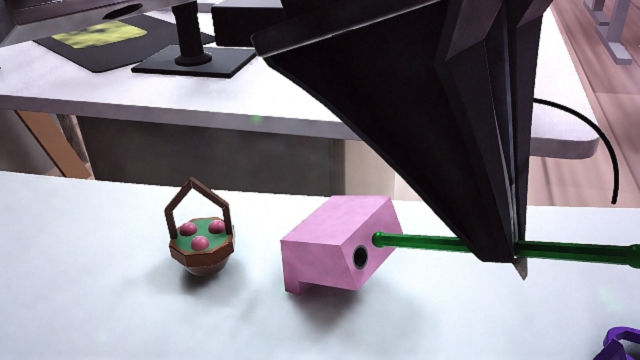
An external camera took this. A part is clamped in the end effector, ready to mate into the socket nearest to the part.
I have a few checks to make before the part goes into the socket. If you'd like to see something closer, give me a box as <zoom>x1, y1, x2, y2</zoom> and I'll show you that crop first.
<zoom>330, 170, 460, 300</zoom>
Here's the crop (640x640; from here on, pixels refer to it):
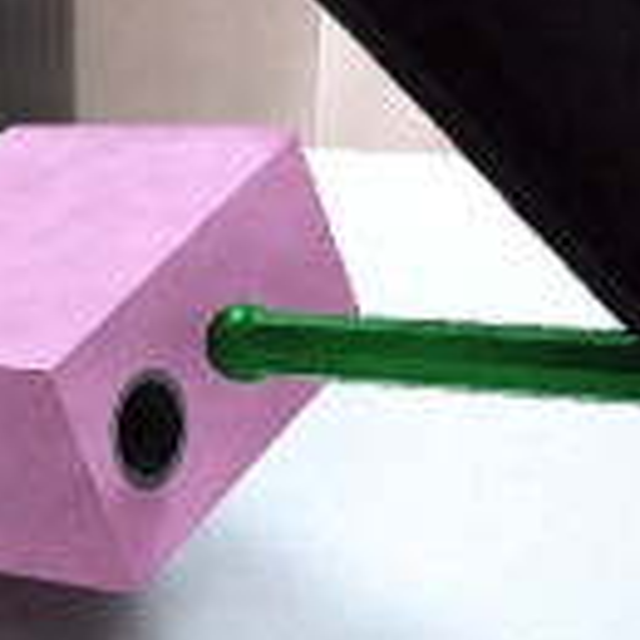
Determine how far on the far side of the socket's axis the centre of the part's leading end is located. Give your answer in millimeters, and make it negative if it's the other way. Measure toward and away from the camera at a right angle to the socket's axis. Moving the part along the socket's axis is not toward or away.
1
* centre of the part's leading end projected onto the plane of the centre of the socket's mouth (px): [171, 337]
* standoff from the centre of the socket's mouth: 4 mm
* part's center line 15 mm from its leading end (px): [401, 353]
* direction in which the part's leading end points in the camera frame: [-0.70, 0.03, 0.72]
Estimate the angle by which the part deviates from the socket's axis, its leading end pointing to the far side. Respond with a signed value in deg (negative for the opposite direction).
1
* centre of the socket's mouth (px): [149, 429]
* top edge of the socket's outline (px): [153, 379]
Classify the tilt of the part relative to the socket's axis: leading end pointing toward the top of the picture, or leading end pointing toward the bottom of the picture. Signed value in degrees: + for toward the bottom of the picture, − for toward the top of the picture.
0
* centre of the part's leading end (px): [213, 341]
